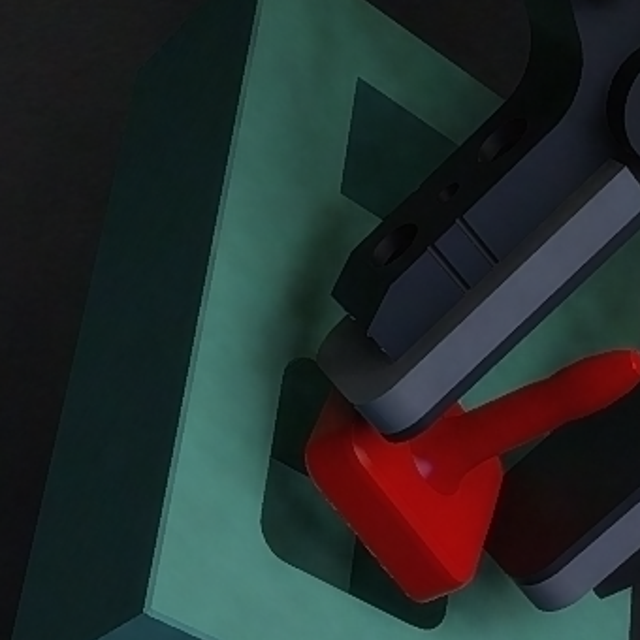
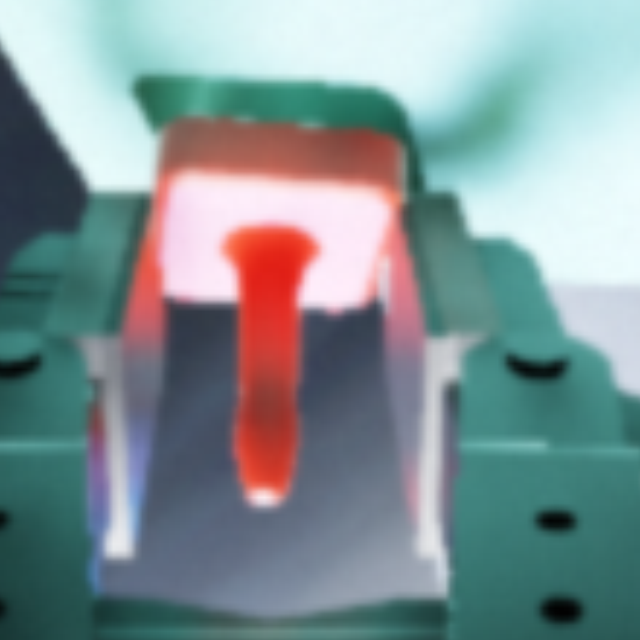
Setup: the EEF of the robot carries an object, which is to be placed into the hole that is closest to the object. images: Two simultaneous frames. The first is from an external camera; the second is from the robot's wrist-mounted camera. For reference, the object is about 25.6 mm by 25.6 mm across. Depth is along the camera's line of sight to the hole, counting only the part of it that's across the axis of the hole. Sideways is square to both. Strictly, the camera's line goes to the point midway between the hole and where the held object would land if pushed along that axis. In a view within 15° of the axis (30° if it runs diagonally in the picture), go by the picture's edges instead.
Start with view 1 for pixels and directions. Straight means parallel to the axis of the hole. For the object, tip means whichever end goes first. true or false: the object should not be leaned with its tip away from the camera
false

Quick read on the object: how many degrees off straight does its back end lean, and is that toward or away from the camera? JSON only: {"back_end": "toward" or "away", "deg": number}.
{"back_end": "away", "deg": 11}
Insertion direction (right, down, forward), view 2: [0.17, -0.82, 0.55]
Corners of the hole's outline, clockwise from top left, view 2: [119, 72], [399, 85], [436, 223], [192, 207]
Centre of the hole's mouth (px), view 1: [365, 493]
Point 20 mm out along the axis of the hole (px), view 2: [250, 319]
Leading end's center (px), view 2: [271, 187]
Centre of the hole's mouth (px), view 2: [285, 152]
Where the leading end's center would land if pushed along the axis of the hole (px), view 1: [361, 491]
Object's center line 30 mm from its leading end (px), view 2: [266, 441]

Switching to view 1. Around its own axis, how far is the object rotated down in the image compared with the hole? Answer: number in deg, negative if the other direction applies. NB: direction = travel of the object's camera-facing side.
-19

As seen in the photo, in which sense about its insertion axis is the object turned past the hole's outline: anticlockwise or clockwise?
clockwise
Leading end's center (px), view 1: [383, 478]
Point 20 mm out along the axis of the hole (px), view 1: [474, 430]

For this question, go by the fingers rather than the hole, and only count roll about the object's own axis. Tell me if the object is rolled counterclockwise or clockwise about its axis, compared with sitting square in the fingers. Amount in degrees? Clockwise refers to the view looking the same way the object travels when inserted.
Clockwise, 7 deg

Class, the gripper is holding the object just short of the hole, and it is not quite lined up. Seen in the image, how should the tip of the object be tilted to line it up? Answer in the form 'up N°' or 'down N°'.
down 5°

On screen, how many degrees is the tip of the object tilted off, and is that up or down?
5°, up
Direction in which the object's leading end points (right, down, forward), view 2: [0.00, -0.75, 0.66]
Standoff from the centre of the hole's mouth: 4 mm
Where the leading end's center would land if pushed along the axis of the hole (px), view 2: [278, 152]

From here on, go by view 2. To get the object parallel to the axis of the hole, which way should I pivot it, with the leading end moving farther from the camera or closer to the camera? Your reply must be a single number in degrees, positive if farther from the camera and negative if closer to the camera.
-8
